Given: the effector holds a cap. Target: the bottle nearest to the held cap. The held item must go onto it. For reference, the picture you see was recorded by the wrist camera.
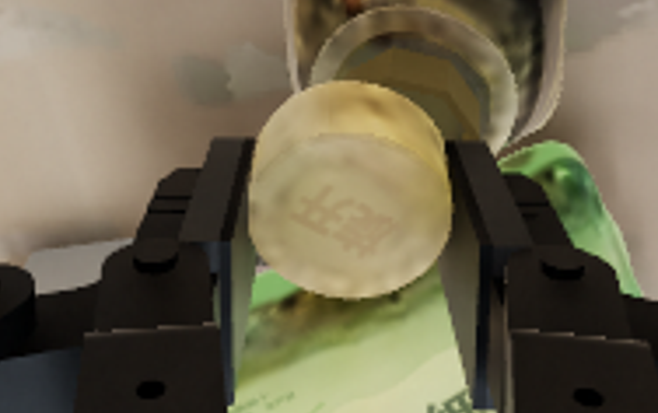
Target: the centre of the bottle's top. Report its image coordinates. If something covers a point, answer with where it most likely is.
(402, 146)
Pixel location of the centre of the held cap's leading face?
(349, 162)
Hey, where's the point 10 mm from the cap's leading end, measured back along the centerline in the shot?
(352, 199)
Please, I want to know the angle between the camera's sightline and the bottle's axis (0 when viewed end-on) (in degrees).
33°
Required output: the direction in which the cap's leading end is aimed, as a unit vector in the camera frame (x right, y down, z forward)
[-0.01, -0.36, 0.93]
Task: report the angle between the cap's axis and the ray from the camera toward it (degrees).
33°
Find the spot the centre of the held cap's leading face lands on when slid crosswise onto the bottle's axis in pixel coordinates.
(399, 166)
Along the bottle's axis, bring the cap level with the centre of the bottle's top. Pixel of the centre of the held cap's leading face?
(353, 142)
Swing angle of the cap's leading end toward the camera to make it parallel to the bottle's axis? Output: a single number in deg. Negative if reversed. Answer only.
2
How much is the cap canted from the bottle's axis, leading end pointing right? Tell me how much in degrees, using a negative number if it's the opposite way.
-9
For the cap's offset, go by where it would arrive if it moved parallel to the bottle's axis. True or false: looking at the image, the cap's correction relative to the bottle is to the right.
True
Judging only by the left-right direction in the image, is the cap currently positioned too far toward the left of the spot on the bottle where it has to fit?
Yes
